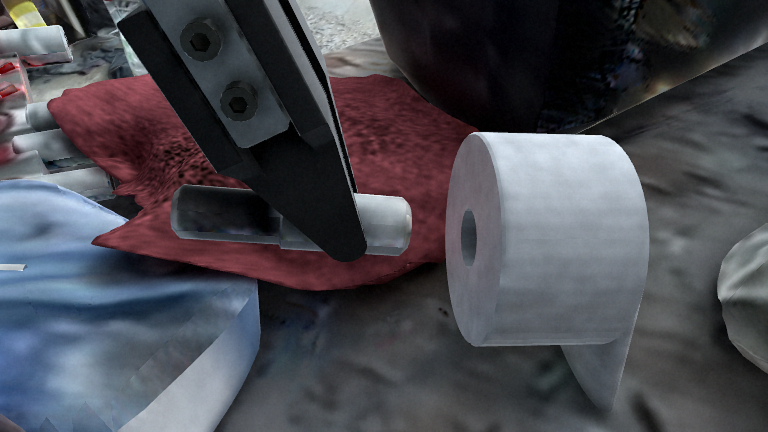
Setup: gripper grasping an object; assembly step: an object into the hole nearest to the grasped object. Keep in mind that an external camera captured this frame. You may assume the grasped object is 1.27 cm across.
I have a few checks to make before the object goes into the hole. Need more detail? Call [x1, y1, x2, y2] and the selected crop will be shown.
[190, 50, 530, 390]
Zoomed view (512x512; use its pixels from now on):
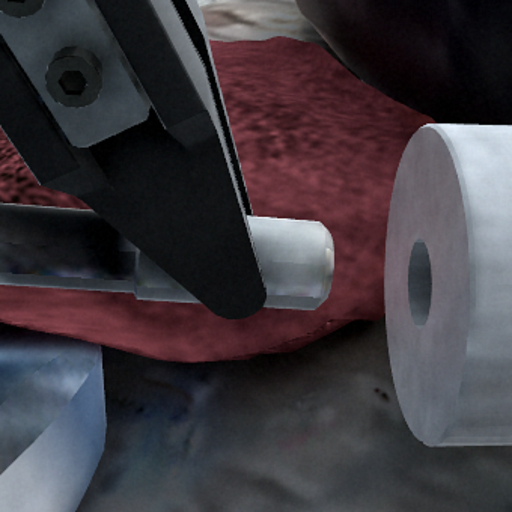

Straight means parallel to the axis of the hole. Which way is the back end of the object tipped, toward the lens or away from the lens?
Toward the lens

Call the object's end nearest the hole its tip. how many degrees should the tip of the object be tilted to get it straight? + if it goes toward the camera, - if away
+3°

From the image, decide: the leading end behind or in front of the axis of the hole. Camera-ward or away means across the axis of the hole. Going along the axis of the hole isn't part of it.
in front

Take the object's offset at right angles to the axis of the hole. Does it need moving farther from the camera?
Yes.

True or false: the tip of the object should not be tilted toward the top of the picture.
False

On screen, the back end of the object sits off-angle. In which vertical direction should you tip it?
Down

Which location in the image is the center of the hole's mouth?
(419, 283)

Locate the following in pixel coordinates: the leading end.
(326, 266)

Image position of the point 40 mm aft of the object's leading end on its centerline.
(43, 247)

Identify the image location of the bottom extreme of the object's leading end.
(323, 310)

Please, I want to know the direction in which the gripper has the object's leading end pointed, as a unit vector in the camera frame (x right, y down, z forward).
[0.98, 0.07, 0.16]

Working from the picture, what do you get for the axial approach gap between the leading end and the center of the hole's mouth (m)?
0.014 m

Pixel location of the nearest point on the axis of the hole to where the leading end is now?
(324, 283)

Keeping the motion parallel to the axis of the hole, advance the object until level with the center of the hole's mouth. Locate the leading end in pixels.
(423, 267)

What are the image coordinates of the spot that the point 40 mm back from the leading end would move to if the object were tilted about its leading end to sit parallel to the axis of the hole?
(45, 265)
